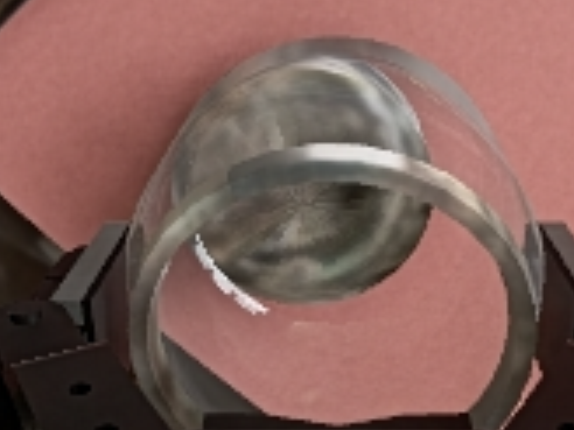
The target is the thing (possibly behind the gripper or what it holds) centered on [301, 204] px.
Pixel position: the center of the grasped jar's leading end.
(336,197)

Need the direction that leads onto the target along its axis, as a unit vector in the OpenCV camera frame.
[-0.01, -0.43, 0.90]

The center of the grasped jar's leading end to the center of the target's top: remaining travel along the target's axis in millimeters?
19.8 mm

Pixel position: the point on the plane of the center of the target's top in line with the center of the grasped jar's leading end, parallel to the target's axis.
(334,162)

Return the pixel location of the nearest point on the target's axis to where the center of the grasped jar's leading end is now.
(299,242)

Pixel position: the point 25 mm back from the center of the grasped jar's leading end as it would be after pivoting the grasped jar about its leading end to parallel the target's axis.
(338,252)

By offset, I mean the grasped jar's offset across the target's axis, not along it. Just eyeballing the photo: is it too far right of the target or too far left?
It's too far right.

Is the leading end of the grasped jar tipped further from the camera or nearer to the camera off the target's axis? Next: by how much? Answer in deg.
3° further

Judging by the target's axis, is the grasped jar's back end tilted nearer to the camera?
yes

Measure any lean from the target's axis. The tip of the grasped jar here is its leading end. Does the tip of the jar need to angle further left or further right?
Further left

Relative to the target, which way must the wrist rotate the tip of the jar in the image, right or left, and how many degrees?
Left, 2 degrees

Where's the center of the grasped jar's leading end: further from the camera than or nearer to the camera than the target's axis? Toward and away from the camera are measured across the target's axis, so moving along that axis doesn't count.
nearer

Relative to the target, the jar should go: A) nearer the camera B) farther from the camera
B
